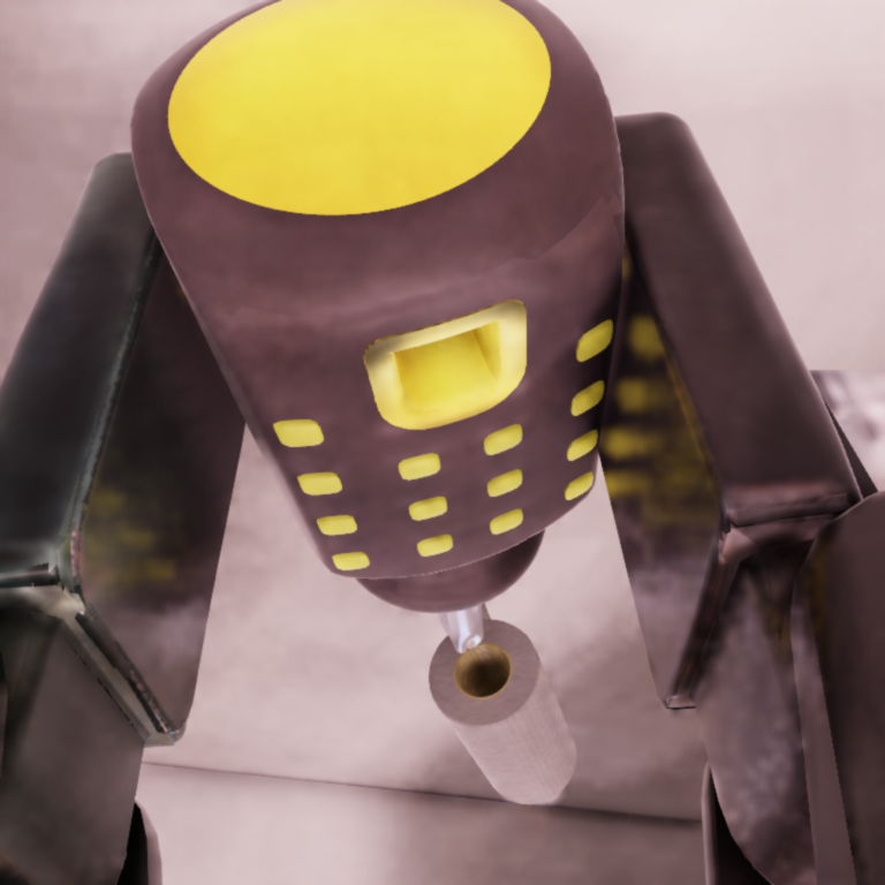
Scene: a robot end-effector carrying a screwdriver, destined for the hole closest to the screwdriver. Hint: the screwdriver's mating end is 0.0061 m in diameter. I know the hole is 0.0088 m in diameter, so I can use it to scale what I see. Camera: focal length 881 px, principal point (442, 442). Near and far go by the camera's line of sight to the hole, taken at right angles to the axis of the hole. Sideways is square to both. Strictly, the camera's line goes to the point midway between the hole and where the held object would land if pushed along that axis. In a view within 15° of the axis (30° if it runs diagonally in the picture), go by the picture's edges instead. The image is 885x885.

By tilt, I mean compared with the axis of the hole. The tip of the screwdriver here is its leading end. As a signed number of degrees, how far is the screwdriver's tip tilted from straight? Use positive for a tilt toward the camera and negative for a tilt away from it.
-10°
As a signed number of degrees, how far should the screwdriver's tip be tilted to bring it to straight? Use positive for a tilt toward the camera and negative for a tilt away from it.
+10°
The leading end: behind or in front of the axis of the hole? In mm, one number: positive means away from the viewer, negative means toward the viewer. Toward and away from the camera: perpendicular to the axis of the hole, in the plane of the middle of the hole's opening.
+2
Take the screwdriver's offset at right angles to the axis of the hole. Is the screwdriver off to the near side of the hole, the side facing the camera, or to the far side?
far
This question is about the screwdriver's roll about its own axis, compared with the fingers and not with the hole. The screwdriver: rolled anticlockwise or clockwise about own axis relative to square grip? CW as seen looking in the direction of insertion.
anticlockwise
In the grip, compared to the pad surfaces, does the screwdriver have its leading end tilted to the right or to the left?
right
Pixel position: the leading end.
(466, 646)
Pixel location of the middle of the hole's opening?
(482, 670)
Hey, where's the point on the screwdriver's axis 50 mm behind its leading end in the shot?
(436, 487)
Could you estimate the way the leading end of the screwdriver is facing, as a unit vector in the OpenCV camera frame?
[0.09, 0.53, 0.84]
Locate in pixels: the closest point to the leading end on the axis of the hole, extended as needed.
(473, 654)
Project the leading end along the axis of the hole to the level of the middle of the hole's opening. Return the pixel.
(475, 663)
